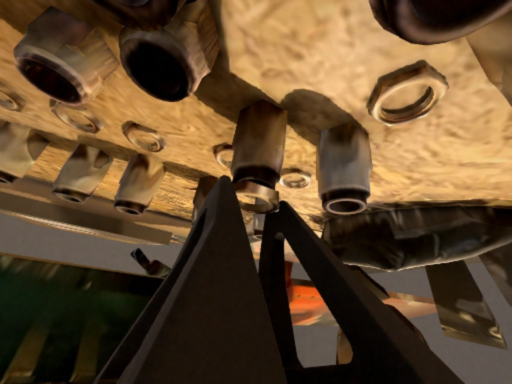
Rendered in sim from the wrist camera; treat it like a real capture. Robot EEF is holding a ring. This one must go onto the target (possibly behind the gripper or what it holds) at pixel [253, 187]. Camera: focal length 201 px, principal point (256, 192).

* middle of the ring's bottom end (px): (251, 196)
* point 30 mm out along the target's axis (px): (242, 250)
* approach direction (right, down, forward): [0.14, -0.89, 0.43]
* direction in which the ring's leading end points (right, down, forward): [0.15, -0.89, 0.42]
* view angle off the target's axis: 63.2 degrees
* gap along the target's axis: 7 mm
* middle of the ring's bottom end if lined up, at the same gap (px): (251, 199)
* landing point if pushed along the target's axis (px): (253, 183)

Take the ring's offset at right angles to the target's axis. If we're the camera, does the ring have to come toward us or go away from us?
away from us

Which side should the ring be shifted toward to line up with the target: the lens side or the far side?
the far side
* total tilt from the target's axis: 1.0 degrees
